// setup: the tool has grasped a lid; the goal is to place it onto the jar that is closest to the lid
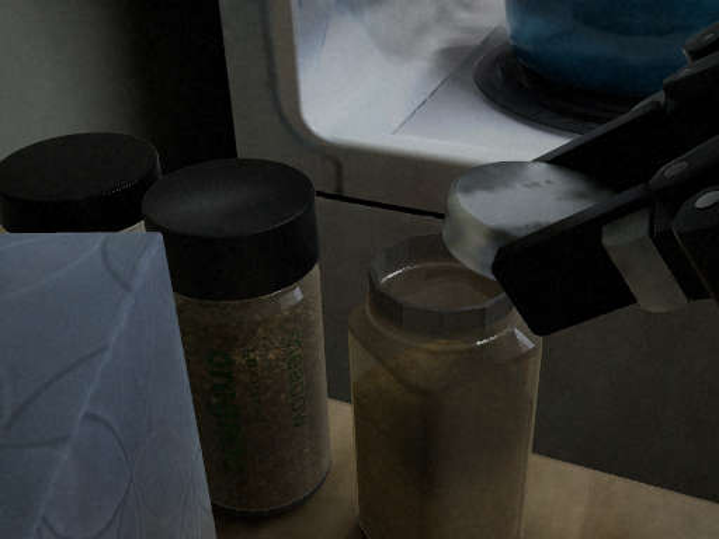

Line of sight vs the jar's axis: 57.8°
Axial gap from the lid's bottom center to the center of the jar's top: 8.5 mm
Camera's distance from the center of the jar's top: 21.7 cm
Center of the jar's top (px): [444, 268]

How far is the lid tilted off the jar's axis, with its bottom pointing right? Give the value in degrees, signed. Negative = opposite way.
-5.1

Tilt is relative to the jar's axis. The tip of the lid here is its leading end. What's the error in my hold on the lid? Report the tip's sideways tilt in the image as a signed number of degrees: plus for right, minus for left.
-5.1°
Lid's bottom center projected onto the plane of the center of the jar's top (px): [528, 269]
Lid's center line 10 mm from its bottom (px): [538, 204]
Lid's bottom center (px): [531, 240]
